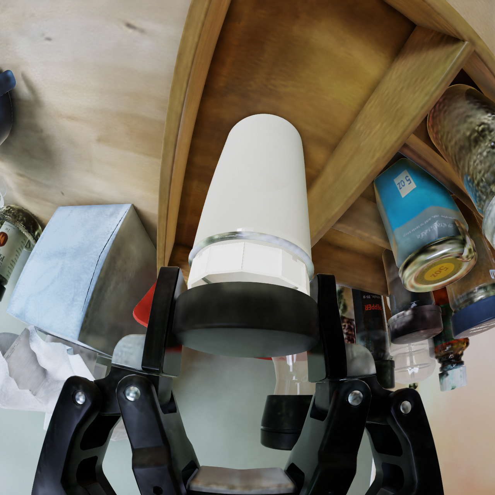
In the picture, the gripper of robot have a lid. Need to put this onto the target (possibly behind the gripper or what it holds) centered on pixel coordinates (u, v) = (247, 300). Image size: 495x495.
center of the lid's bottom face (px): (246, 311)
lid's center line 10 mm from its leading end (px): (245, 338)
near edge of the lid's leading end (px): (249, 279)
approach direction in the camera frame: [0.09, -0.81, 0.58]
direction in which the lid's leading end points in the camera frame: [0.03, -0.82, 0.57]
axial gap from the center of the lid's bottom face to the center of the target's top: 4 mm
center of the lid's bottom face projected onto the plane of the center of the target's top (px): (247, 302)

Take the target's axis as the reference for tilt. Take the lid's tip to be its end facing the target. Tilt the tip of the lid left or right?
Right

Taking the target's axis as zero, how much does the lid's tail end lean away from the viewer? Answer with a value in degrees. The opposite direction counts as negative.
1

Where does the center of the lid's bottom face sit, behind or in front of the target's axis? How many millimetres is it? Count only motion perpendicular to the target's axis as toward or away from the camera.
behind, 2 mm

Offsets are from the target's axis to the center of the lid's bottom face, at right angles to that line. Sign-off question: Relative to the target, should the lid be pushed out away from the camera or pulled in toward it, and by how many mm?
In toward the camera, 2 mm
